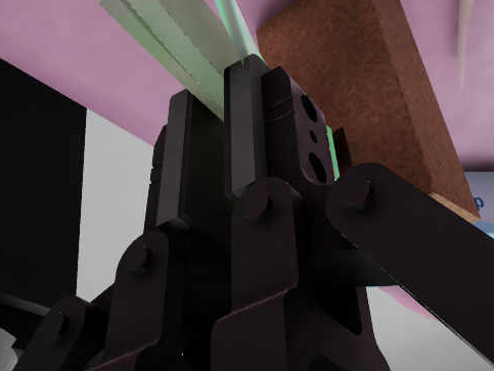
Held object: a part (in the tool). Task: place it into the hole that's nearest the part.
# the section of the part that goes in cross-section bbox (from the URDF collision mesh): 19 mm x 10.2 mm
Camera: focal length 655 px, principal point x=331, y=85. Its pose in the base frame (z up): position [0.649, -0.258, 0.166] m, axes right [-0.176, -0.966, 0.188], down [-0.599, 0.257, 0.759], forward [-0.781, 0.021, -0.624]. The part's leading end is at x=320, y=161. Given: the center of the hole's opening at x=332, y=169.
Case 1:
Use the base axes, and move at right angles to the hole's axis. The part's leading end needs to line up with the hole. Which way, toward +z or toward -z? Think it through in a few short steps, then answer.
Move toward the bottom of the picture ≈ 0.3 mm, along [-0.36, 0.67, 0.65]
Move away from the viewer ≈ 1.8 mm, along [-0.31, 0.57, -0.76]
z: 0.3 × 0.65 + 1.8 × -0.76 = -1.2 mm
Final answer: -z
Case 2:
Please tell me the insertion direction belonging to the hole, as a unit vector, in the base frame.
[-0.88, -0.48, 0.00]
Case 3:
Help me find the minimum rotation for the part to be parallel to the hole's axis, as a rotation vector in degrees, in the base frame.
[4, -7, 11]
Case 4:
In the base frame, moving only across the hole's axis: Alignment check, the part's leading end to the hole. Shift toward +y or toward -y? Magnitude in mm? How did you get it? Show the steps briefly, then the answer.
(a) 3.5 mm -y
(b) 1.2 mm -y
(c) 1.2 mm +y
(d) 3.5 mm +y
Move toward the bottom of the picture ≈ 0.3 mm, along [-0.36, 0.67, 0.65]
Move away from the viewer ≈ 1.8 mm, along [-0.31, 0.57, -0.76]
y: 0.3 × 0.67 + 1.8 × 0.57 = 1.2 mm
Final answer: c
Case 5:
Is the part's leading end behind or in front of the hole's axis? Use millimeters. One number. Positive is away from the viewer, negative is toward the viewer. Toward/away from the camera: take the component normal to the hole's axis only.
-1.8
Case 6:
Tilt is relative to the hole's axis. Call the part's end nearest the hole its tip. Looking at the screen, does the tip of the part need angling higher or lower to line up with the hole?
Higher
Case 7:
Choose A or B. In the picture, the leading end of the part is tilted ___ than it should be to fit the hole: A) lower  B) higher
A
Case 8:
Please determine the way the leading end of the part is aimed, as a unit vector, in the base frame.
[-0.94, -0.30, 0.14]
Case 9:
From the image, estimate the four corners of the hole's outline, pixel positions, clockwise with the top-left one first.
x=308, y=148, x=342, y=126, x=359, y=192, x=321, y=214
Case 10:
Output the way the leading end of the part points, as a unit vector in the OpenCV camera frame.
[0.48, 0.59, 0.65]
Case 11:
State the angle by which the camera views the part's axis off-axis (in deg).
46 degrees
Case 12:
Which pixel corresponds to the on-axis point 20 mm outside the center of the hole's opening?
x=284, y=144
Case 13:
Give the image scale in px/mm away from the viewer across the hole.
2.6
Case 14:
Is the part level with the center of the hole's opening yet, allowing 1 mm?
no
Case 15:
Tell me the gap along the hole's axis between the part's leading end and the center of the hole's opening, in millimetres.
7.3 mm
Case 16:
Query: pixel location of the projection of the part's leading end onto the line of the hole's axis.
x=315, y=160
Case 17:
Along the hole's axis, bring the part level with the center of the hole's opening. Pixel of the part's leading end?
x=336, y=170
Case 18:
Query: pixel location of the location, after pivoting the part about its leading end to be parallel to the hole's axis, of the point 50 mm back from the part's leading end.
x=176, y=87
